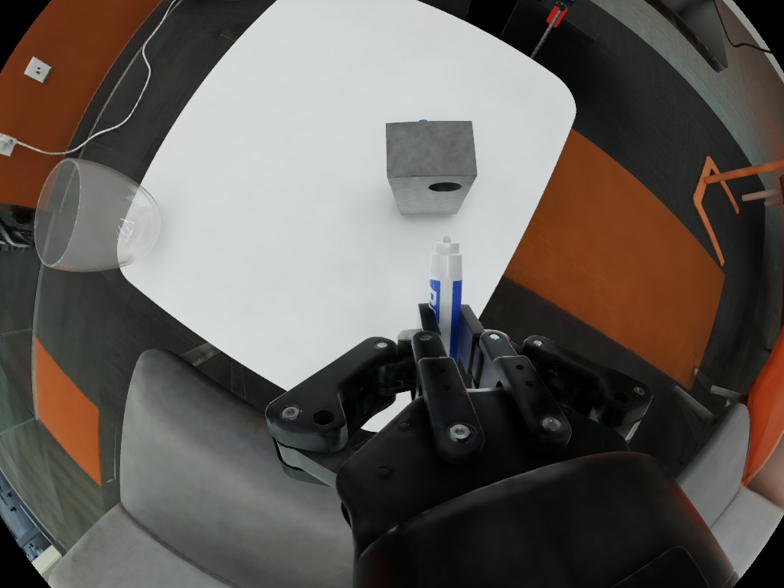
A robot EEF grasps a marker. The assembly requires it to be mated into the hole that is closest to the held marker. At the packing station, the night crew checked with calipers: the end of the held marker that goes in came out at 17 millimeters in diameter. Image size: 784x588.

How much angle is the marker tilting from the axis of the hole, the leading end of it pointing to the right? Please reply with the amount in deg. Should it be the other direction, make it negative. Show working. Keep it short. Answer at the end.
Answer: Leading end at [447, 235]
50 mm back along its center line: [444, 330]
If it were straight, that would be at [448, 333]
The difference has a component of 4.9 px to the left
At about 1.91 px/mm, that's 4.9 / 1.91 = 2.6 mm
Its rear end leans asin(2.6 / 50) = 3° that way, so its leading end points to the right
Answer: 3
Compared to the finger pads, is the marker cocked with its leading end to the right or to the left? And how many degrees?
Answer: 1° left
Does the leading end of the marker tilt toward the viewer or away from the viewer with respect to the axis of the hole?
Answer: toward
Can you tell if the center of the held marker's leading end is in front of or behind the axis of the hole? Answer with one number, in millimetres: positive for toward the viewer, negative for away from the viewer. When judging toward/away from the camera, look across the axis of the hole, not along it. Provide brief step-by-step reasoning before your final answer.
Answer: Leading end at [447, 235], hole at [445, 187]
Gap along the axis ≈ 28.9 mm
Pushed straight in, it lands at [444, 181]
Its miss has a component of 6.2 px toward the viewer
Scale that way ≈ 0.54 px/mm
Offset = 6.2 / 0.54 = 11.5 mm
Answer: 11.5
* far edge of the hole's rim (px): [445, 191]
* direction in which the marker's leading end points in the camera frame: [0.00, -0.98, -0.20]
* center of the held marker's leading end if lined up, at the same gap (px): [447, 238]
